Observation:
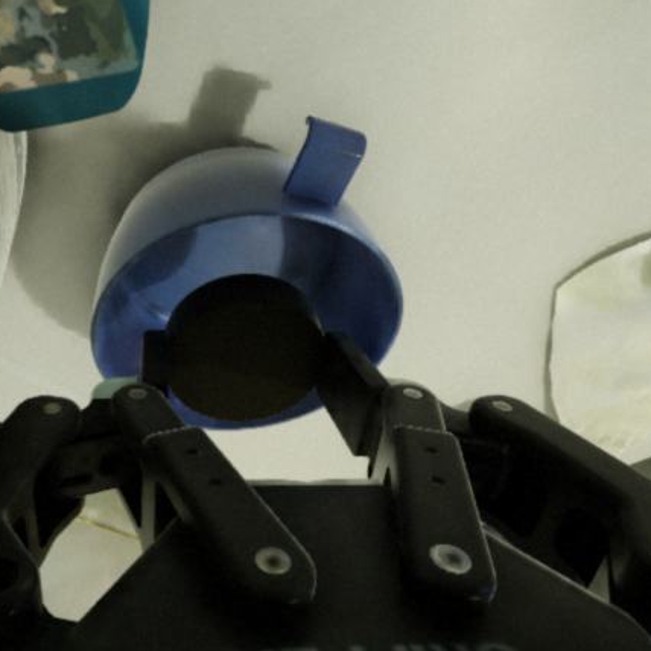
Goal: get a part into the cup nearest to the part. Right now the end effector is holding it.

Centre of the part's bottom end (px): (240,337)
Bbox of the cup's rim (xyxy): [95, 216, 396, 429]
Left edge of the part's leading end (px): (166,351)
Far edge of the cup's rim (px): (259,427)
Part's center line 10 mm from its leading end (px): (244,358)
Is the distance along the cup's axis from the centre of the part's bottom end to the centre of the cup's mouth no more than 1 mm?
No
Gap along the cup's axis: 7.2 mm
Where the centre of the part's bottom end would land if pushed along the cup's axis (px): (237,322)
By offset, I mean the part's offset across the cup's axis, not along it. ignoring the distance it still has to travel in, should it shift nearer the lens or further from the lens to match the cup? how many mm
further from the lens, 10.9 mm
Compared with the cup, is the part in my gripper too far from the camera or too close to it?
It's too close to the camera.
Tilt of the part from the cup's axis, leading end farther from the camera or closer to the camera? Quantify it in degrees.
Farther, 6°
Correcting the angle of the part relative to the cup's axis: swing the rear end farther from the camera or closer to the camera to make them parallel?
Farther
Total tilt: 6°
